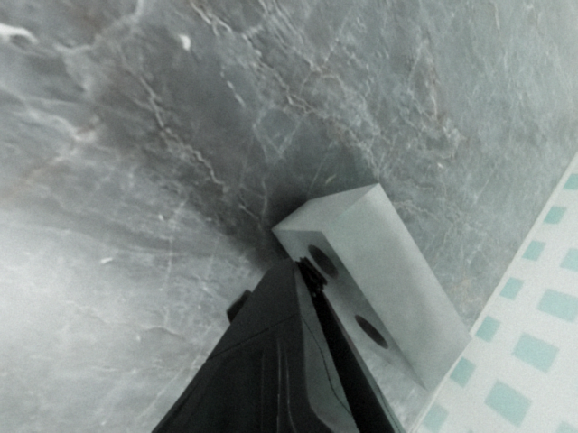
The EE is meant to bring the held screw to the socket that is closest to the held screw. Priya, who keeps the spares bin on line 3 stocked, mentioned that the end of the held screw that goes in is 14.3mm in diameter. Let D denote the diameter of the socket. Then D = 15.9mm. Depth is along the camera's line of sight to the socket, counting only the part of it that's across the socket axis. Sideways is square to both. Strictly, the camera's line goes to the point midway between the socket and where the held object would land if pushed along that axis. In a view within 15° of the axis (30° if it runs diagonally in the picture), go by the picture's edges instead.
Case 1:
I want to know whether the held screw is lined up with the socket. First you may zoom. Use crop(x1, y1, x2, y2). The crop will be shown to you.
crop(280, 220, 380, 320)
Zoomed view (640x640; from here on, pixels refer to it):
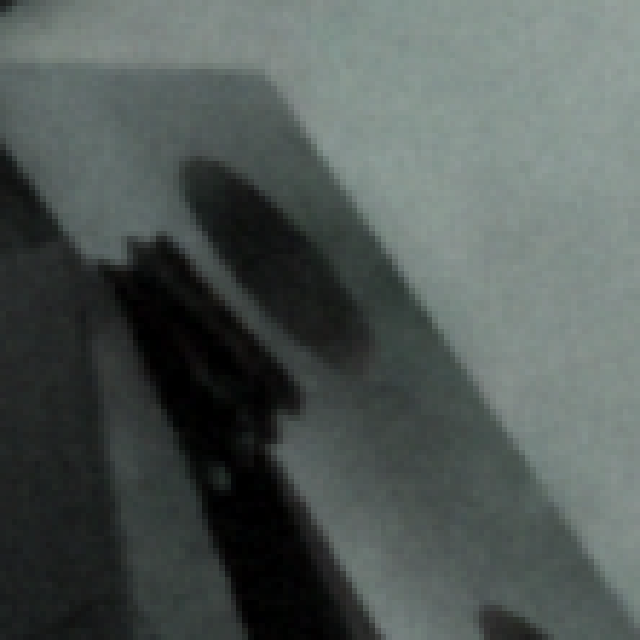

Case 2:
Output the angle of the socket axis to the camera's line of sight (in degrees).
73.5

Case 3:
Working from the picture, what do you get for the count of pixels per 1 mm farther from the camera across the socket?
5.1

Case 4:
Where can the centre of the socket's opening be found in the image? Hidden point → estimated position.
(274, 266)

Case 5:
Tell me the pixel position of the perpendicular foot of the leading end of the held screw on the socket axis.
(237, 299)

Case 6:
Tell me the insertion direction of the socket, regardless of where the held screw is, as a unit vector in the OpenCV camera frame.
[0.76, -0.58, 0.29]

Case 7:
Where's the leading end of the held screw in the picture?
(235, 311)

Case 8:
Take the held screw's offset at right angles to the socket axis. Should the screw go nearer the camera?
Yes

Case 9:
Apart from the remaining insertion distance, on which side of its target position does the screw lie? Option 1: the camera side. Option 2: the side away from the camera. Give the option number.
2

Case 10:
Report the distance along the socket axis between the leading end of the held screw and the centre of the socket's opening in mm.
3 mm

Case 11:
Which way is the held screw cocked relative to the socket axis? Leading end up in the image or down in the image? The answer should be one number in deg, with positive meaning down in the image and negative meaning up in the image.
-0.5

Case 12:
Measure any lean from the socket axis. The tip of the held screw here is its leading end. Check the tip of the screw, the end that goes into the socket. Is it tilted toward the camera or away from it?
Toward the camera

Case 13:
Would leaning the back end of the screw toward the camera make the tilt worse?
No

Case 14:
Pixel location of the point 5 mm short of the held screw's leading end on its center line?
(169, 370)

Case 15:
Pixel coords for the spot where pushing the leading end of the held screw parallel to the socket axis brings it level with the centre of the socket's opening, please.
(270, 279)

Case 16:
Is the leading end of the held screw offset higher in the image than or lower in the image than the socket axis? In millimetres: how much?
0 mm

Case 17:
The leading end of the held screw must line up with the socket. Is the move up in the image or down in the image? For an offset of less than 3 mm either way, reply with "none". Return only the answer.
none

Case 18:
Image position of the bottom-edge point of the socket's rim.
(371, 377)

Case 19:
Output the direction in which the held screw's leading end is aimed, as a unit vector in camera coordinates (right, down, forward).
[0.75, -0.66, 0.04]
